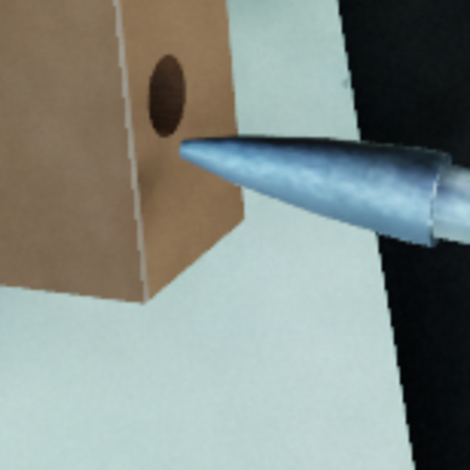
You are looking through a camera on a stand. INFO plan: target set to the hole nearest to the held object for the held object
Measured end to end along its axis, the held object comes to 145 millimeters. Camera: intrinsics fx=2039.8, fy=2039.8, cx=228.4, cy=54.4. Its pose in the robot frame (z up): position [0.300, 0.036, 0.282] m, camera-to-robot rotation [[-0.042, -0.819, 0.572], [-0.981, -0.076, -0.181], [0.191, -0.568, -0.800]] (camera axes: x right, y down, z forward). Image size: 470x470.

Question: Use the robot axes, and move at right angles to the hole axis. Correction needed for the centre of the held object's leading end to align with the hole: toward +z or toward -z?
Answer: +z
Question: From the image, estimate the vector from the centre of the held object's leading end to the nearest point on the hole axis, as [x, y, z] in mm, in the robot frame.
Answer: [4.9, -0.4, 2.7]
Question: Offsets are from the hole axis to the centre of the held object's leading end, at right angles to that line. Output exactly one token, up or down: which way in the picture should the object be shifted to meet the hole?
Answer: up
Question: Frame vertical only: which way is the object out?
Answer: Toward the bottom
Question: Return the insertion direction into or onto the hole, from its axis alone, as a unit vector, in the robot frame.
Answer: [0.34, 0.80, -0.49]
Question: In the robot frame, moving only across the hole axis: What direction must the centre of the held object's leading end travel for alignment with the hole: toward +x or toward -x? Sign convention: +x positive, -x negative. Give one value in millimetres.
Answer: 5
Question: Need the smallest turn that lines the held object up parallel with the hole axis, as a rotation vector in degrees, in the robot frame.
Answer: [-9, 4, 0]
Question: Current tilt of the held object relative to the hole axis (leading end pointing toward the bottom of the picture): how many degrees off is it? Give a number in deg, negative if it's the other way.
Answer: -6
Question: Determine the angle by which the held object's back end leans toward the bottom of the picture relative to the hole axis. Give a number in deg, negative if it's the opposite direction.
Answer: 6
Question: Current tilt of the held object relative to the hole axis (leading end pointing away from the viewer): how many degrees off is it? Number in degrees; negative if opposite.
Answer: -8
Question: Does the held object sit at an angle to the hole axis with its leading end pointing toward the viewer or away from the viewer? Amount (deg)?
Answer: toward, 8°
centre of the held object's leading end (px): [182, 148]
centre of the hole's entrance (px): [167, 96]
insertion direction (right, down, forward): [-0.90, -0.06, 0.44]
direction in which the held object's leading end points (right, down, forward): [-0.93, -0.17, 0.32]
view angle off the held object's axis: 71°
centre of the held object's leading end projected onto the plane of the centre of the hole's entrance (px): [160, 146]
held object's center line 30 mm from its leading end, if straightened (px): [438, 171]
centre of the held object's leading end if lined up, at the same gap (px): [189, 97]
